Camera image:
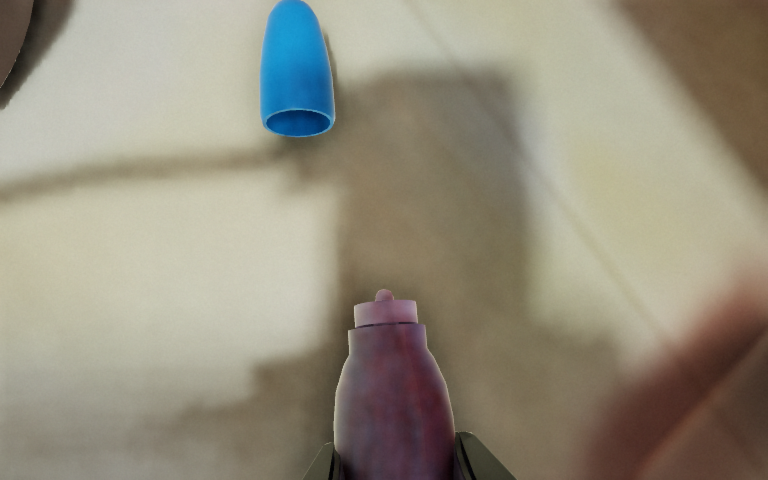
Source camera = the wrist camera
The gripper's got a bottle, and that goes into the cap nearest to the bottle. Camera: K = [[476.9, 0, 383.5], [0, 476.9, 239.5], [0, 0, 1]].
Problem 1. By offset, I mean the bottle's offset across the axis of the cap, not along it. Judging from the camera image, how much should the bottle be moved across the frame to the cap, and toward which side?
15.8 mm toward the left
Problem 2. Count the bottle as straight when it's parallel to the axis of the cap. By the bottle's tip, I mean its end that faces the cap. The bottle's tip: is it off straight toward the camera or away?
Away, by 6°.
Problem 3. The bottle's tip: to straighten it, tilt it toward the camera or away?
Toward, by 6°.
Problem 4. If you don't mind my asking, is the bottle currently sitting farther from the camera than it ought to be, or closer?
closer
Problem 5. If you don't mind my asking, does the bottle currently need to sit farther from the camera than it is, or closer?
farther
